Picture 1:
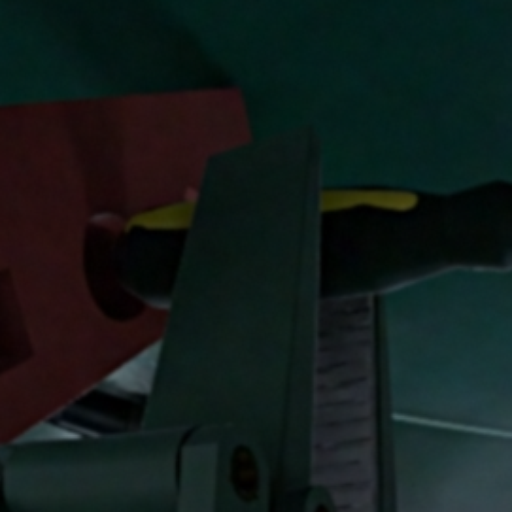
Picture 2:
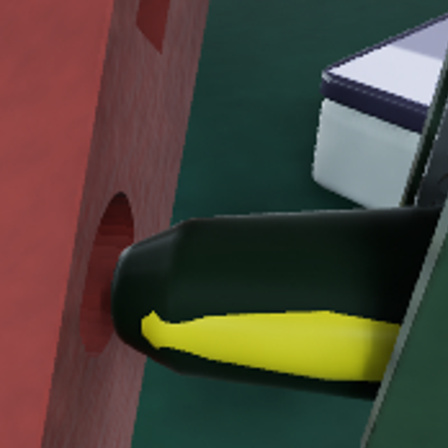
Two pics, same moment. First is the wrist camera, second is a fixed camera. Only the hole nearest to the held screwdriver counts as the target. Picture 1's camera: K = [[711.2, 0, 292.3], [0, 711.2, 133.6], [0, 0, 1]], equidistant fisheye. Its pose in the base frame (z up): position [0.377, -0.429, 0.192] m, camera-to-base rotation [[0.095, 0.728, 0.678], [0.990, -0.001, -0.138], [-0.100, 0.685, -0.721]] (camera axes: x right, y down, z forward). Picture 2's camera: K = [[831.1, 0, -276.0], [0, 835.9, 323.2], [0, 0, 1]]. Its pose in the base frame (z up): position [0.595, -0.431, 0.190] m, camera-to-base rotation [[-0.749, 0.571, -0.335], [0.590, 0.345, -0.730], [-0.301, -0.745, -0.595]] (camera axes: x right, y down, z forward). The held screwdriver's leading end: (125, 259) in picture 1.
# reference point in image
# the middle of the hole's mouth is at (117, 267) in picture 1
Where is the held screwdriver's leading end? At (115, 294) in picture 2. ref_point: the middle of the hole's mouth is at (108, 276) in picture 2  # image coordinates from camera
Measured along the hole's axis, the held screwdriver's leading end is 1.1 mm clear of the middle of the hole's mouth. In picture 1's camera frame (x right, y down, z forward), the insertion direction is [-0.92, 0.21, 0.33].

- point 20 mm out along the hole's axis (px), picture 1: (190, 256)
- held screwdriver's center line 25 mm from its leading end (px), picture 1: (214, 253)
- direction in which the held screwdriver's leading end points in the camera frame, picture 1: [-0.90, 0.14, 0.42]
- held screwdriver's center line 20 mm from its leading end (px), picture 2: (268, 300)
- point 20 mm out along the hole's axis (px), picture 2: (261, 295)
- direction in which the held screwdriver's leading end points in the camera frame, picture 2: [-0.75, -0.07, 0.66]
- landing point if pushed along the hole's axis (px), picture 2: (108, 293)
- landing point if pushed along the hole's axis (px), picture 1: (121, 259)
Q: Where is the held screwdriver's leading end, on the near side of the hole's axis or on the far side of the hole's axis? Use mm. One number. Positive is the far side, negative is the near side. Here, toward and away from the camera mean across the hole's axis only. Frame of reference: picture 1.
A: 2.3
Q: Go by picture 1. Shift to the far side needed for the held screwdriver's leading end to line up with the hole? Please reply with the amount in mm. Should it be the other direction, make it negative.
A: -2.3
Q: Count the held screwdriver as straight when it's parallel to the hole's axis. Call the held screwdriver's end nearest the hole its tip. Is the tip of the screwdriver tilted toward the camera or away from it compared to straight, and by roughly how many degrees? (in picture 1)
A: Away from the camera, 5°
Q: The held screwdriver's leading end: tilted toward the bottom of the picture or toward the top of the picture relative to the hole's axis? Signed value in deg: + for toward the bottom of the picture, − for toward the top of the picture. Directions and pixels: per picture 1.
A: -4
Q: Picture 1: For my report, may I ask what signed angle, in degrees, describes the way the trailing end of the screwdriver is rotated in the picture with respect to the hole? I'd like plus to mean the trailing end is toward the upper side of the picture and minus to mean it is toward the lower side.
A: -4°
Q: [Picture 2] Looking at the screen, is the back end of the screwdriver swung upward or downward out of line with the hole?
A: upward
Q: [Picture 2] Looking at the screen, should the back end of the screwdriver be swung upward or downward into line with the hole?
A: downward
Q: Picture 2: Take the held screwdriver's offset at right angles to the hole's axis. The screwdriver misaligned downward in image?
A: Yes
